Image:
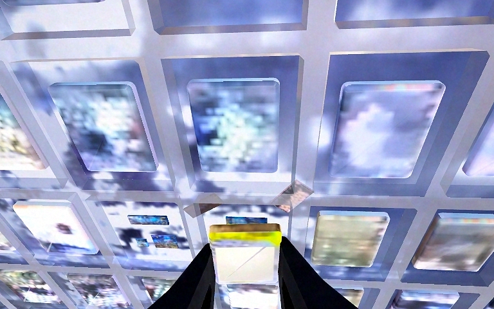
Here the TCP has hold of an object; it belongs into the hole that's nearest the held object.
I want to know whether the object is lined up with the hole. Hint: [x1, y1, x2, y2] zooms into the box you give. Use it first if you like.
[150, 129, 330, 309]
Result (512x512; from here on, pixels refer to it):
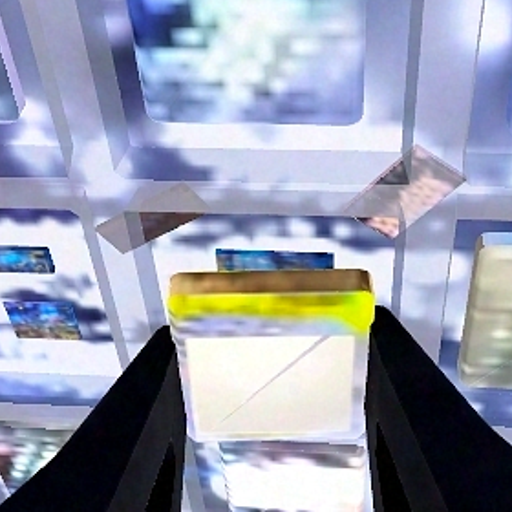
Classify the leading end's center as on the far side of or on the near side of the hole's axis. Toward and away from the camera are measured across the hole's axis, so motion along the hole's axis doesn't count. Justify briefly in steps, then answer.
Leading end at (273, 344), hole at (271, 327)
Gap along the axis ≈ 3.2 mm
Pushed straight in, it lands at (275, 324)
Its miss has a component of 2.8 px to the near side
Scale that way ≈ 4.26 px/mm
Offset = 2.8 / 4.26 = 0.7 mm
So: near side
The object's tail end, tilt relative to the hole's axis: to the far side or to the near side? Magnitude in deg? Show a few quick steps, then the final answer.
Leading end at (273, 344)
10 mm back along its center line: (273, 409)
If it were straight, that would be at (267, 410)
The difference has a component of 1.2 px to the near side
At about 4.24 px/mm, that's 1.2 / 4.24 = 0.3 mm
Its tail end leans asin(0.3 / 10) = 2° that way, so its leading end points to the far side
So: near side, 2 degrees
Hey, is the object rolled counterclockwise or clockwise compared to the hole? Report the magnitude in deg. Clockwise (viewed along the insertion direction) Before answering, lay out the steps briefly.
Across its leading end, its midline runs from (180, 345) to (366, 342)
Matched to the hole, that would run from (180, 347) to (366, 341)
So it's rolled about 1° clockwise
So: clockwise, 1 degree
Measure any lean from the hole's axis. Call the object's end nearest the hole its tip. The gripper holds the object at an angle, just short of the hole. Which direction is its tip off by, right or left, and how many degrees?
Left, 5 degrees
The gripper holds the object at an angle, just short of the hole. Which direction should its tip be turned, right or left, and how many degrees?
Right, 5 degrees
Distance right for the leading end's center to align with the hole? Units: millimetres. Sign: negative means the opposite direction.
-0.5
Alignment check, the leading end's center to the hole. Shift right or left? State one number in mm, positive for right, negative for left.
-0.5
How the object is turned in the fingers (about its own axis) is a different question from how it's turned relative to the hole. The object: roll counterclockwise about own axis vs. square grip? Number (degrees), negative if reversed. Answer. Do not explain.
0
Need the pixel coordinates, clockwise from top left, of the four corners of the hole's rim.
(122, 210), (408, 217), (391, 421), (168, 410)
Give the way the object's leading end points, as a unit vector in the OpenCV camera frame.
[0.00, -0.56, 0.83]
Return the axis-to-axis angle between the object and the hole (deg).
5 degrees
